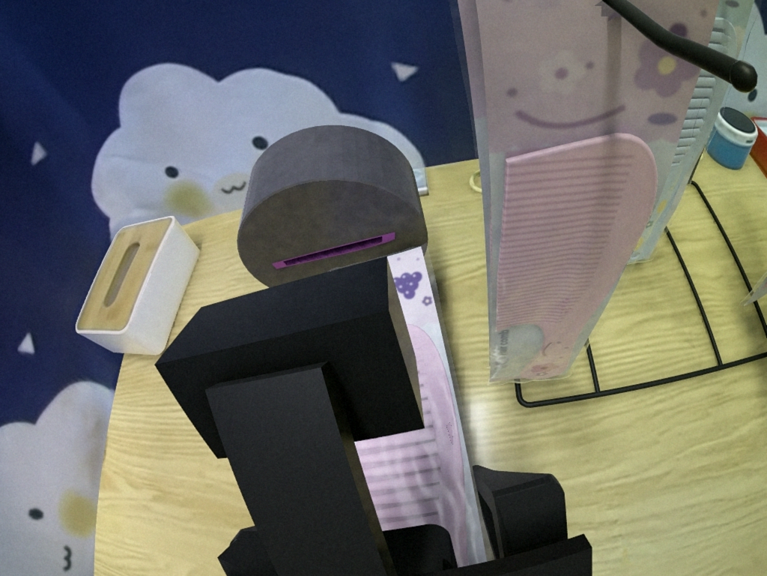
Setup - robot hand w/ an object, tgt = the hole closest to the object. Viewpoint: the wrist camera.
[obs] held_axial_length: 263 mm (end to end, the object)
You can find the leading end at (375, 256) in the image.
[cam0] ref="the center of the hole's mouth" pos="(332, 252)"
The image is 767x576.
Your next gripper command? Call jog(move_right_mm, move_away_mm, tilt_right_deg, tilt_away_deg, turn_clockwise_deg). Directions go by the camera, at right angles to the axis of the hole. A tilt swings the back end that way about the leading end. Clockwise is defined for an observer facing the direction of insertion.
jog(-26.2, 5.4, -3, -3, 0)
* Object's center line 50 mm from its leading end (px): (388, 331)
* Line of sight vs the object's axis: 55°
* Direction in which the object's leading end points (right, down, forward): [-0.15, -0.85, 0.50]
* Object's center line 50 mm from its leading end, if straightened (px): (383, 330)
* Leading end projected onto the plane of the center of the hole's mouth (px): (374, 243)
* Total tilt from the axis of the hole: 4°
